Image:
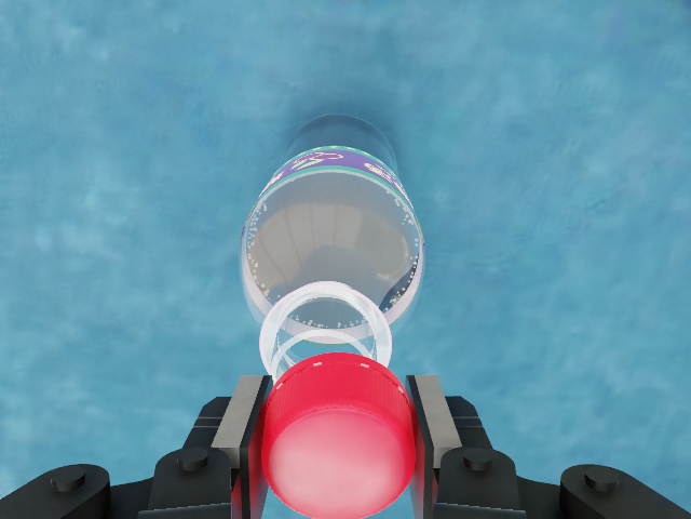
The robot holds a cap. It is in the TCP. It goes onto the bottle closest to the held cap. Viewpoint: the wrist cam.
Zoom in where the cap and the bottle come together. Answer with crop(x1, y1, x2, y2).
crop(250, 269, 500, 519)
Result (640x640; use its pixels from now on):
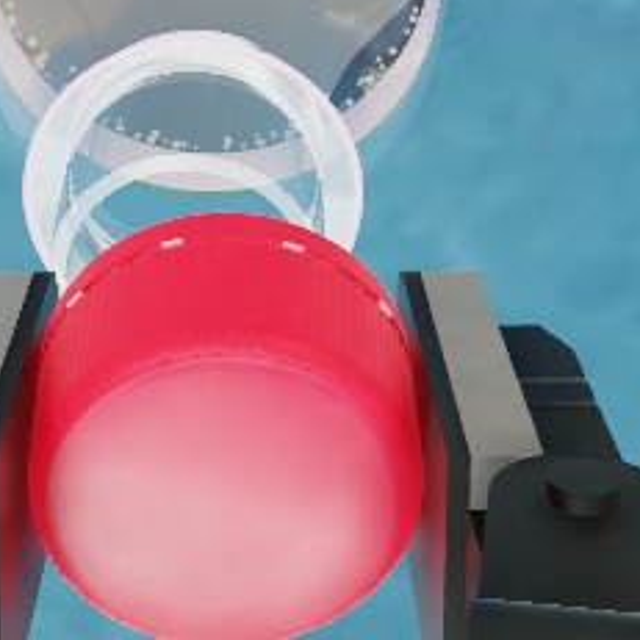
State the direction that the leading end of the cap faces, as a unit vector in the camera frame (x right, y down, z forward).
[-0.01, -0.40, 0.92]
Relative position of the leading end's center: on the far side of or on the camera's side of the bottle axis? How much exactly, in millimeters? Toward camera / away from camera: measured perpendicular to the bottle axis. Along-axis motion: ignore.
Far side, 1.9 mm
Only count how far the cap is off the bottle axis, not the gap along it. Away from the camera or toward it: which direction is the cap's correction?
Toward the camera.
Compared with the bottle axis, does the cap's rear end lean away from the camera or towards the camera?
Away
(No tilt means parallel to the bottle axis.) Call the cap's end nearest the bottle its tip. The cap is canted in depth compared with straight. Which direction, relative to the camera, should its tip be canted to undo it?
Away from the camera
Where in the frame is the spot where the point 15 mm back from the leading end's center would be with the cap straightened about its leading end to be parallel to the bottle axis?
(221, 478)
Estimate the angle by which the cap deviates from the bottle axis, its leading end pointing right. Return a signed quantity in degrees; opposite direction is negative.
-1
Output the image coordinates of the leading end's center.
(225, 370)
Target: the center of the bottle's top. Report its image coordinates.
(186, 281)
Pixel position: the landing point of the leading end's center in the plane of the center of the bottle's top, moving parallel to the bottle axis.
(228, 302)
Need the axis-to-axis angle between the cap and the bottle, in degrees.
4 degrees
